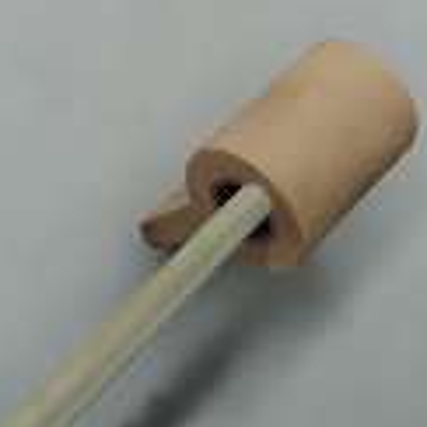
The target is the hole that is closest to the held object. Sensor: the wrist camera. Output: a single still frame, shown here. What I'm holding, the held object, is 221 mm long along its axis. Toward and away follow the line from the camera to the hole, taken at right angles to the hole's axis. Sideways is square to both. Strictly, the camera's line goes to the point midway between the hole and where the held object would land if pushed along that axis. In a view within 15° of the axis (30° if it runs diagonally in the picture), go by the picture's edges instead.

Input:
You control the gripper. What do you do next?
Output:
Swing the held object's tail end 4.0° towards the camera, pivoting on its leading end. Move the held object 7 mm away from the camera. Then push it straight in.
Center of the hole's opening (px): (242, 211)
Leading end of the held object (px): (260, 195)
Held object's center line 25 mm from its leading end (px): (109, 351)
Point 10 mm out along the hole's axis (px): (187, 265)
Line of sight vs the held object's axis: 60.8°
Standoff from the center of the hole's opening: 1 mm
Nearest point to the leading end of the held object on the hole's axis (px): (235, 217)
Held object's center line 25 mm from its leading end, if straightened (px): (109, 342)
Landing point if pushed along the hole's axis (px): (267, 188)
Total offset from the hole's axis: 7 mm
